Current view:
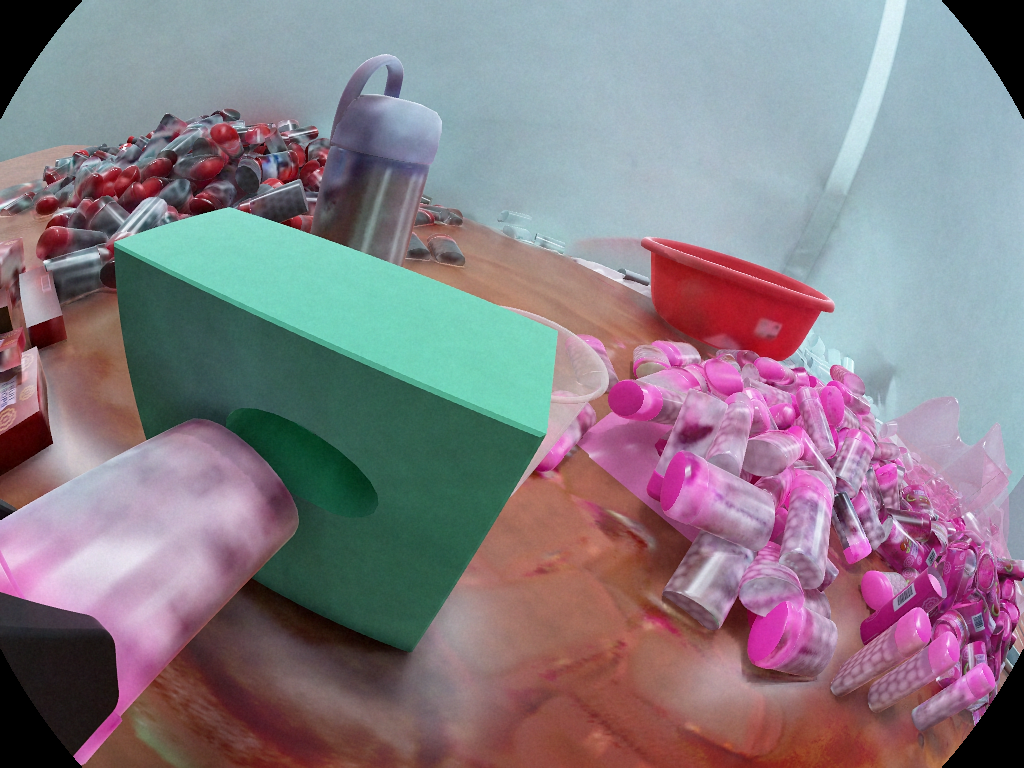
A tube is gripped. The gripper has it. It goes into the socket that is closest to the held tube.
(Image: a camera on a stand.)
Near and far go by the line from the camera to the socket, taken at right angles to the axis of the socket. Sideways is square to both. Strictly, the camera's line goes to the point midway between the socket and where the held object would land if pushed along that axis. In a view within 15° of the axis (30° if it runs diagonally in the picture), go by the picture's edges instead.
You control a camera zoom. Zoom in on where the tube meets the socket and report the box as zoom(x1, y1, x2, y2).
zoom(0, 278, 490, 768)
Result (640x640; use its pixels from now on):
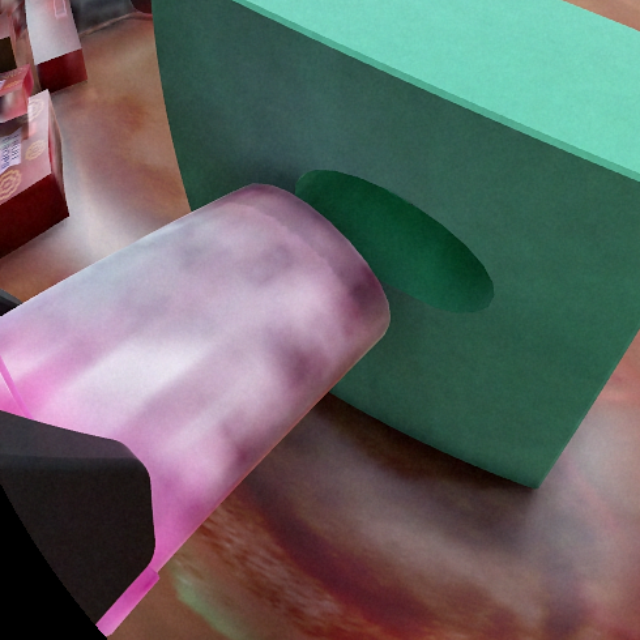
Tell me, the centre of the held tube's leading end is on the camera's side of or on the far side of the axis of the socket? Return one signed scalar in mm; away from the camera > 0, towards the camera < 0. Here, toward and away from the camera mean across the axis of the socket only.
11.0
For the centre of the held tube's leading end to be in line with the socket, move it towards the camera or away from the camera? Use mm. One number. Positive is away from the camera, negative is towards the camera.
-11.0
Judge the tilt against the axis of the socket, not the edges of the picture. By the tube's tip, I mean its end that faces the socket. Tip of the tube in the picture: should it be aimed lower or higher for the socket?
higher
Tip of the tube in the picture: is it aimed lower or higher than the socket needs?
lower
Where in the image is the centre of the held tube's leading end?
(308, 252)
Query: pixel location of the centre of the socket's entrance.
(385, 240)
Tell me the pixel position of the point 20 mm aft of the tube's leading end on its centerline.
(215, 317)
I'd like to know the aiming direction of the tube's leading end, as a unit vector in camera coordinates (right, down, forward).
[0.17, -0.28, 0.94]
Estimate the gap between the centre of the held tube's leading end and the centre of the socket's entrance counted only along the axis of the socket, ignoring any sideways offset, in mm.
5.0
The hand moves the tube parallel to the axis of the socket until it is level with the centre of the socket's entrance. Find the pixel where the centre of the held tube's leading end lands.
(326, 233)
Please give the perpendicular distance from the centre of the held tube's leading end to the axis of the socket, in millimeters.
13.5
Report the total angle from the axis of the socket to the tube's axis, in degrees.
13
